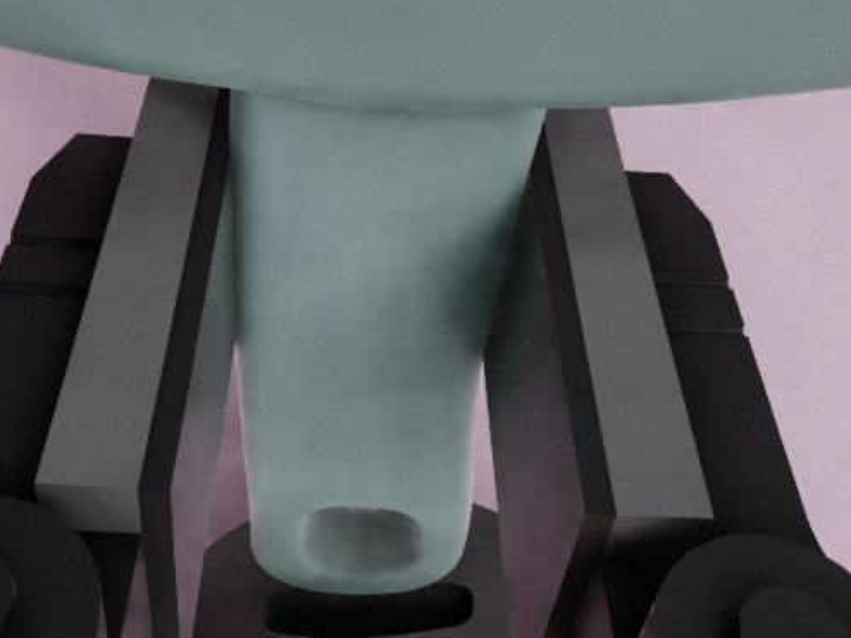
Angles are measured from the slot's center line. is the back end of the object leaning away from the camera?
no
